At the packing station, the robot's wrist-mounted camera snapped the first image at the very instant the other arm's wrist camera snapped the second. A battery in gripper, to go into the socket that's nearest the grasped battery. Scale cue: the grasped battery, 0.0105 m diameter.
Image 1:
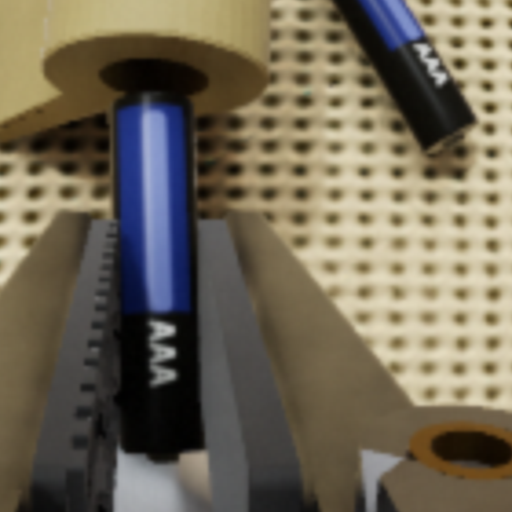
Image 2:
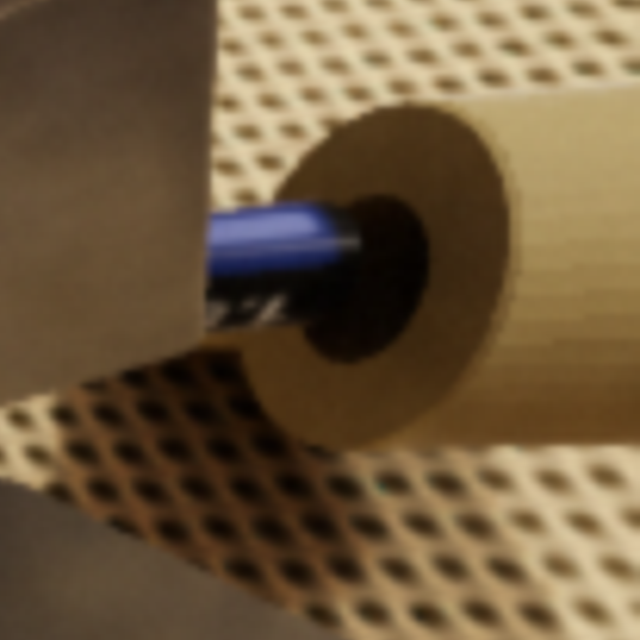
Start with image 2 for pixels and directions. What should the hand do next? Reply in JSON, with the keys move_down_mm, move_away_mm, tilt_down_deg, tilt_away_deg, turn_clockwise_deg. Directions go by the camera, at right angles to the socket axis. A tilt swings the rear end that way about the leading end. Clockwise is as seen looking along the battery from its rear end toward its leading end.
{"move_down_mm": 1.7, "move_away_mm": 1.7, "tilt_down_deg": -3, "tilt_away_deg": 5, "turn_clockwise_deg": 0}
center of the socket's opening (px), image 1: [154, 79]
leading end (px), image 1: [151, 102]
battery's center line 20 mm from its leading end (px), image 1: [156, 259]
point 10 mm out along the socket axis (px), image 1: [148, 153]
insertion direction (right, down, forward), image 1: [0.06, -0.99, 0.12]
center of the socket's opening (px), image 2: [359, 280]
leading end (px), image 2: [316, 261]
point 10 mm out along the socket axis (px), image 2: [212, 287]
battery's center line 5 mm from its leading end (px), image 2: [244, 269]
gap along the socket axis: 4.1 mm
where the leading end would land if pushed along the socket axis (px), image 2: [378, 258]
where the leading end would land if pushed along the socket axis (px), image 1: [153, 72]
